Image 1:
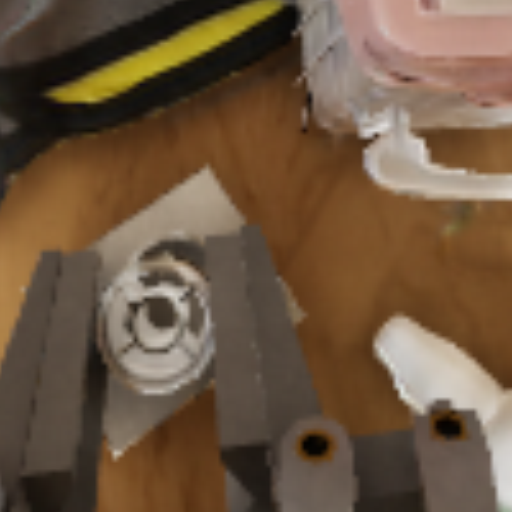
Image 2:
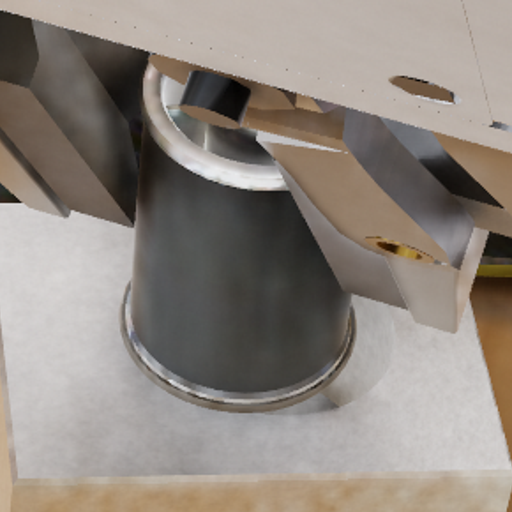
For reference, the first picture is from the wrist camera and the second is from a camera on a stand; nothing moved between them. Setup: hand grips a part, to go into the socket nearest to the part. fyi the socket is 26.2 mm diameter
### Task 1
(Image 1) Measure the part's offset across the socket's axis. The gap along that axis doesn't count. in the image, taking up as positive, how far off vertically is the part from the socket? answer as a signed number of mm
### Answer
-4 mm

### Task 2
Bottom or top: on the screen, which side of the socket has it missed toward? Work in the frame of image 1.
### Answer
bottom

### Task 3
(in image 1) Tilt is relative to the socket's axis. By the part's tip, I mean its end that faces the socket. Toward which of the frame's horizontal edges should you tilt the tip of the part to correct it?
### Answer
Toward the bottom edge

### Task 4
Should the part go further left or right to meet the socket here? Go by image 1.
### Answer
right
